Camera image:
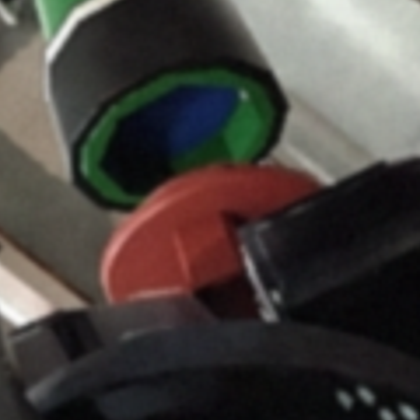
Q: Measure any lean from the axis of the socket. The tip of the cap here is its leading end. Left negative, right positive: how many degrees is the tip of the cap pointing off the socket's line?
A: 3°

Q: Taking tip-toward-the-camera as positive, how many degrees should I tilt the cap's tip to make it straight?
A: 8 degrees
